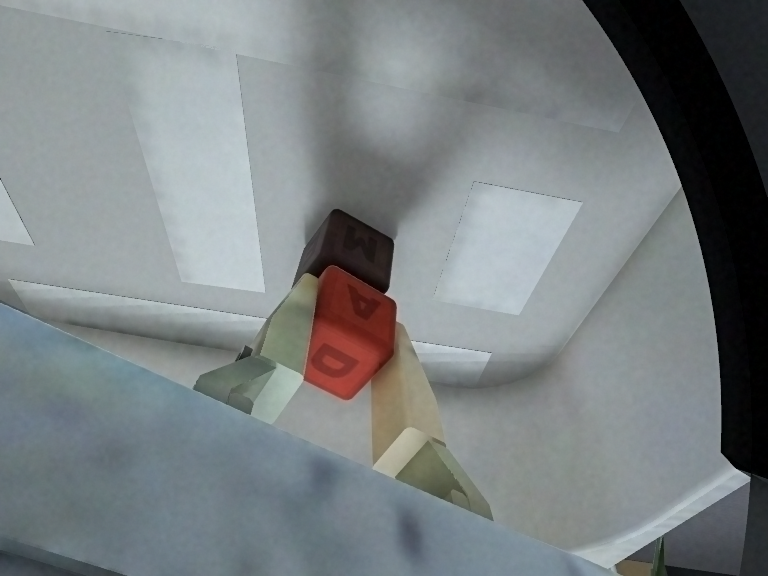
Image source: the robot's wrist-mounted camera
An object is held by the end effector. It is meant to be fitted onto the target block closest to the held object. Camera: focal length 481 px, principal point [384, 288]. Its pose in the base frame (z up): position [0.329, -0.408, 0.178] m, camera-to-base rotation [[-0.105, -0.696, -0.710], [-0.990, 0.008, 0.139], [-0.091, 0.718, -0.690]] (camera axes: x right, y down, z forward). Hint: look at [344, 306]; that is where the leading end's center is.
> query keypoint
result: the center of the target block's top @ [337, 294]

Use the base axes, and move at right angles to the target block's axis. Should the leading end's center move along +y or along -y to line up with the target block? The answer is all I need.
+y

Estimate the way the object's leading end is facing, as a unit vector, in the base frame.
[-0.18, 0.06, -0.98]

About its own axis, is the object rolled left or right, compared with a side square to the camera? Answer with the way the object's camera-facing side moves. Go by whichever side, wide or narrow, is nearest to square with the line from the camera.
right

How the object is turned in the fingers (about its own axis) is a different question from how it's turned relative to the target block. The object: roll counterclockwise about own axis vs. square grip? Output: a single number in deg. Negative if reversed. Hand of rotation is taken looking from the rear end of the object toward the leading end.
-1.2

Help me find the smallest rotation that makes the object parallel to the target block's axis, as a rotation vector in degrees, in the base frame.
[-3, -11, 0]

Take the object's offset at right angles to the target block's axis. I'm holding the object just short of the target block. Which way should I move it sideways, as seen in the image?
Left.

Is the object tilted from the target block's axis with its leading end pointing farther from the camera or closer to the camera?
farther

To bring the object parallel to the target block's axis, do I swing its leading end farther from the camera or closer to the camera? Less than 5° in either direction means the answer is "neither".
closer

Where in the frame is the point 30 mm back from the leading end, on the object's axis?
[335, 354]

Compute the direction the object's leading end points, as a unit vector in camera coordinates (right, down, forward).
[0.05, -0.58, 0.82]

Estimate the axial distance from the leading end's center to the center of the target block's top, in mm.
6.3 mm

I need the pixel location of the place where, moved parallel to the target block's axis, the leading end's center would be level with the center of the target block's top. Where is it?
[346, 296]

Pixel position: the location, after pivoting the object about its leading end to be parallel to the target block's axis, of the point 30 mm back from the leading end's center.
[333, 364]
